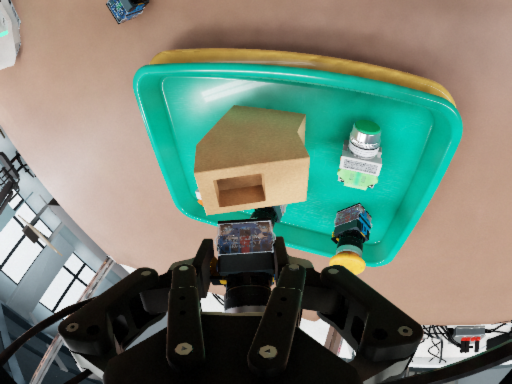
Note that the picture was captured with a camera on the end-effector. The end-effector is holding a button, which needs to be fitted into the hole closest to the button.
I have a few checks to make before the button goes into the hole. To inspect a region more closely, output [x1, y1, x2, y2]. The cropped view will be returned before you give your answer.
[120, 154, 350, 384]
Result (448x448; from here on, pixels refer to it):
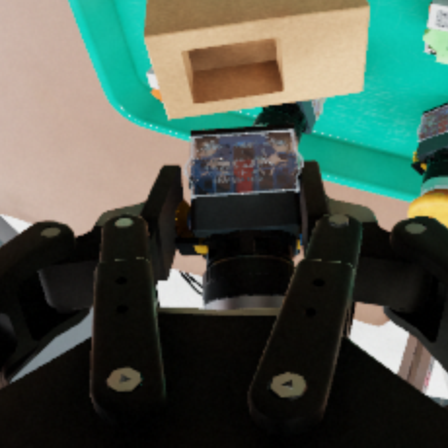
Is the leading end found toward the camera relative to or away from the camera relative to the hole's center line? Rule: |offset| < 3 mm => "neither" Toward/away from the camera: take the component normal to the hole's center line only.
neither
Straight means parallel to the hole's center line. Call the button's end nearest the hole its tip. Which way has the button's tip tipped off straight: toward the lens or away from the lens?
Toward the lens, by 6°.
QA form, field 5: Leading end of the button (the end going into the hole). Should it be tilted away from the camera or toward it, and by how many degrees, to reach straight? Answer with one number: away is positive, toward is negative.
6°
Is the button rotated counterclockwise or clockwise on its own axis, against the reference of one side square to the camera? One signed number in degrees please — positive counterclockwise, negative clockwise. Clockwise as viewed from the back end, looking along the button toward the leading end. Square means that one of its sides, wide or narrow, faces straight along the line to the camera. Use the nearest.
3
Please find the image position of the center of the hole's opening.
(235, 72)
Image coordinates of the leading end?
(245, 149)
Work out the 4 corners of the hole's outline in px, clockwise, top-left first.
(180, 51), (281, 36), (284, 91), (193, 104)
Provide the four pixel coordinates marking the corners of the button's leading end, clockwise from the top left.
(190, 129), (293, 122), (293, 165), (202, 171)
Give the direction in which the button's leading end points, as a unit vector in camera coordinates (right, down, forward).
[-0.06, -0.77, 0.64]
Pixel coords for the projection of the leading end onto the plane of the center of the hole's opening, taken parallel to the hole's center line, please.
(235, 75)
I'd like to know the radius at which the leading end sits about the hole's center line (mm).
1.5 mm
